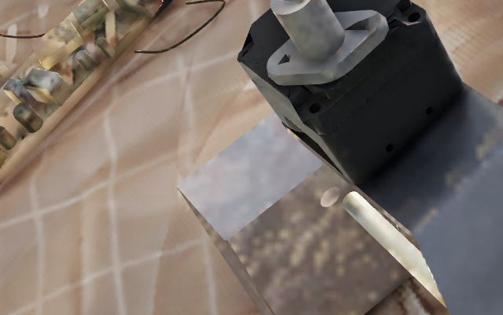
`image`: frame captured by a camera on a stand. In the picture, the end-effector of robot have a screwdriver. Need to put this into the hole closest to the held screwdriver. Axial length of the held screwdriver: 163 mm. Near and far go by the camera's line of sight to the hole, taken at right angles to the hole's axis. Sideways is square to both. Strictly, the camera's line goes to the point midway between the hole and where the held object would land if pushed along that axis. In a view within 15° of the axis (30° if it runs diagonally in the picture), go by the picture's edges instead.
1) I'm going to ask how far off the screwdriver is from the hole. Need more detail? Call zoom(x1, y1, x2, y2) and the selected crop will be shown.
zoom(280, 140, 410, 270)
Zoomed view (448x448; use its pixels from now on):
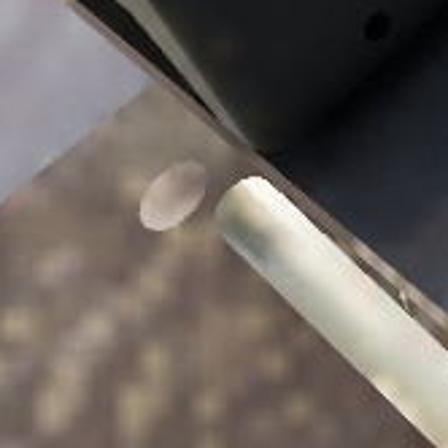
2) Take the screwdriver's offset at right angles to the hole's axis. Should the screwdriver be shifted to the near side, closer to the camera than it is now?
Yes
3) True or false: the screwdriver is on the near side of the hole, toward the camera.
False
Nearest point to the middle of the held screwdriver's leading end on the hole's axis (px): (194, 215)
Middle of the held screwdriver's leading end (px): (242, 207)
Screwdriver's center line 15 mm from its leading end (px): (345, 297)
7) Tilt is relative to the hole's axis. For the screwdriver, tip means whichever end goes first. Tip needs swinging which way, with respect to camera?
Toward the camera.
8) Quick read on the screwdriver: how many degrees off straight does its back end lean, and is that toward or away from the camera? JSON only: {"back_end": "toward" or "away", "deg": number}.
{"back_end": "toward", "deg": 1.8}
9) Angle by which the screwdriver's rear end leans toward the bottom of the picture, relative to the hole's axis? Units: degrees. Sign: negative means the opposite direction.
-1.1
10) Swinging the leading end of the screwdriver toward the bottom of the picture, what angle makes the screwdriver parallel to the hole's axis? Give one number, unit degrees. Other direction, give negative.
-1.1
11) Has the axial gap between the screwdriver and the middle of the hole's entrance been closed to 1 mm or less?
No
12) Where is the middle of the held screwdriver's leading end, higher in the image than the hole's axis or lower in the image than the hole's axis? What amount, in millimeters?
3 mm higher
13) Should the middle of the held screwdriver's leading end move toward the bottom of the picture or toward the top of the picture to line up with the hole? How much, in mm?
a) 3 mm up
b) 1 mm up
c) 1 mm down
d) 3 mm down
d
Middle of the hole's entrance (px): (173, 195)
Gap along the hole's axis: 3 mm
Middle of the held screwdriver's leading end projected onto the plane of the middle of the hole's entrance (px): (221, 187)
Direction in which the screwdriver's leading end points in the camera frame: [-0.52, -0.48, 0.71]
